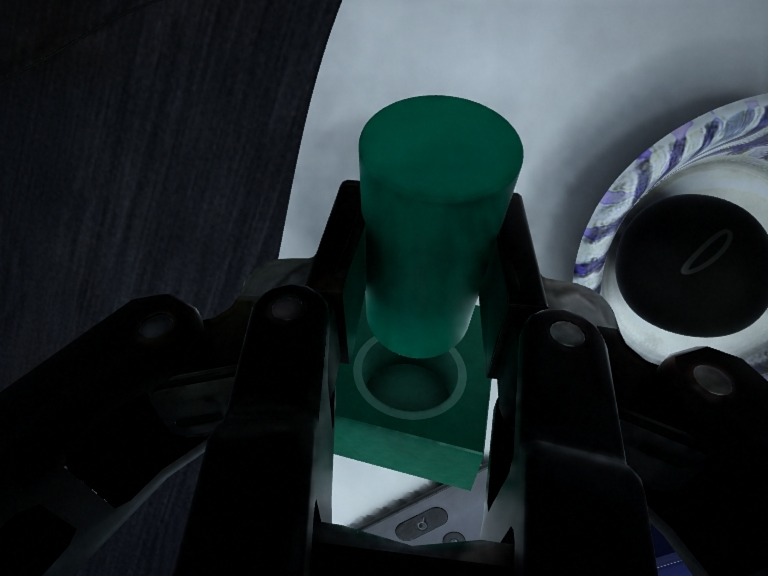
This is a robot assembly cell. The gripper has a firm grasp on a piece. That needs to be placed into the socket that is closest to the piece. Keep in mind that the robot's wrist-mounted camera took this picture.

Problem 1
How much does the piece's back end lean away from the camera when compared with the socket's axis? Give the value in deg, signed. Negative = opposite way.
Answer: -14
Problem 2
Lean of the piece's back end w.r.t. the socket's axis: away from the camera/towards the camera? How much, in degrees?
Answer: 14 deg towards
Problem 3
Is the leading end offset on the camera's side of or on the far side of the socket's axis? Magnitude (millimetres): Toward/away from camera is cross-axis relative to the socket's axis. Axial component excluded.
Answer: 3.5 mm to the camera's side
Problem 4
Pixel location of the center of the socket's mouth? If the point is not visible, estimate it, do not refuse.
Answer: (409, 369)
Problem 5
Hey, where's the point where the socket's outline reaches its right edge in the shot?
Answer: (458, 375)
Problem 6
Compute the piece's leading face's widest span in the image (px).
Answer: 103
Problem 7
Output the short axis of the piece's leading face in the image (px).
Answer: 88
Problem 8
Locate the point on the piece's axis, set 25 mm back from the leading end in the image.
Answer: (425, 257)
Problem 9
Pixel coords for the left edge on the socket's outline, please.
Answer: (362, 363)
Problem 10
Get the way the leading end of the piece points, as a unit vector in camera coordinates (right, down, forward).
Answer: [-0.01, 0.56, 0.83]
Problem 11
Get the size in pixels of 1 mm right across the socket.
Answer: 3.0
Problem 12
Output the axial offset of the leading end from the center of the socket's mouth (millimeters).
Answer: 30.5
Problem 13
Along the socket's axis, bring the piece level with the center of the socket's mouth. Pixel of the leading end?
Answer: (410, 377)
